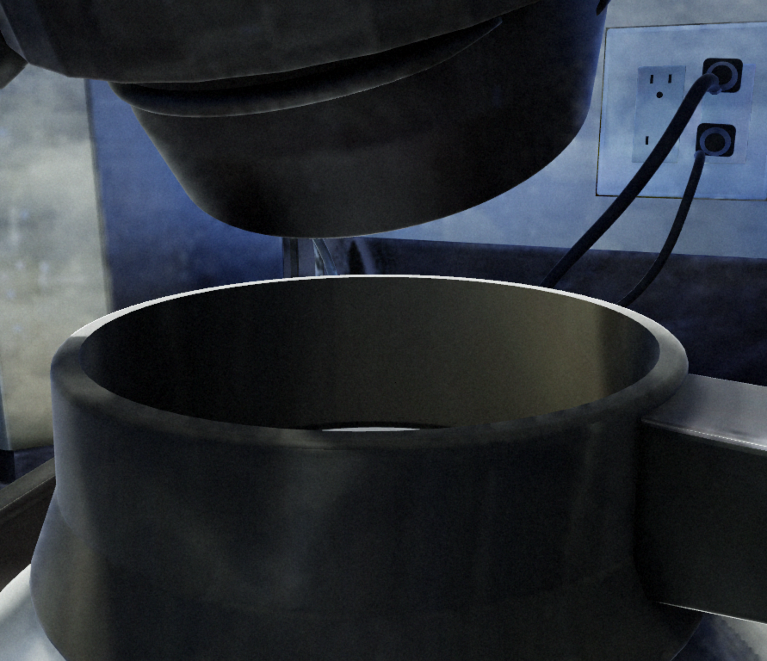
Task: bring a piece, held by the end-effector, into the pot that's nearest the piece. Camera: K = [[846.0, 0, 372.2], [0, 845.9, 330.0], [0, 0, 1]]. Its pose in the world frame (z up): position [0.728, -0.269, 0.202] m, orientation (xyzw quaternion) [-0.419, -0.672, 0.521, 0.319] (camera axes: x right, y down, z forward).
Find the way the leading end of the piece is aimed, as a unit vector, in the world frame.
[-0.47, -0.02, -0.88]

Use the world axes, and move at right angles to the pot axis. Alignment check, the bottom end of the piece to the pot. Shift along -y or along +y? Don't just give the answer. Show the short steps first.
Move right ≈ -1.9 mm, along [-0.44, 0.90, 0.00]
Move to the far side ≈ -0.1 mm, along [-0.90, -0.44, 0.00]
y: -1.9 × 0.9 + -0.1 × -0.44 = -1.7 mm
=> -y

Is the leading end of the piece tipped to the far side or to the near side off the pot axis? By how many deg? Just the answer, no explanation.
26° to the far side

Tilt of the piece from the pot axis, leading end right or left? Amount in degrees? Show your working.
Leading end at x=379, y=121
10 mm back along its center line: x=367, y=60
If it were straight, that would be at x=379, y=54
The difference has a component of 12.5 px left
At about 6.61 px/mm, that's 12.5 / 6.61 = 1.9 mm
Its rear end leans asin(1.9 / 10) = 11° that way, so its leading end points right
=> 11° right

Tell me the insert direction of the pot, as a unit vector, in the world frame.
[0.00, 0.00, -1.00]

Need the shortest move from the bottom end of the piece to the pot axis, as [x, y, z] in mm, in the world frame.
[1.0, -1.7, 0.0]

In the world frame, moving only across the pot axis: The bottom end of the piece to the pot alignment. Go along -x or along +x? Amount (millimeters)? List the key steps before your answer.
Move right ≈ -1.9 mm, along [-0.44, 0.90, 0.00]
Move to the far side ≈ -0.1 mm, along [-0.90, -0.44, 0.00]
x: -1.9 × -0.44 + -0.1 × -0.9 = 0.9 mm
=> 0.9 mm +x
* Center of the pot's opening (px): x=369, y=329
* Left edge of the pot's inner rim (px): x=91, y=332
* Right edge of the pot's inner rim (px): x=647, y=327
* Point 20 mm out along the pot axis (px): x=368, y=209
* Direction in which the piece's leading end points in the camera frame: [0.20, 0.75, 0.63]
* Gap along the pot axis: 33.7 mm
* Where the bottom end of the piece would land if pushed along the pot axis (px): x=381, y=329
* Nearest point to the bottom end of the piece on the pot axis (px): x=367, y=121
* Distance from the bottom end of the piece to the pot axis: 2.0 mm
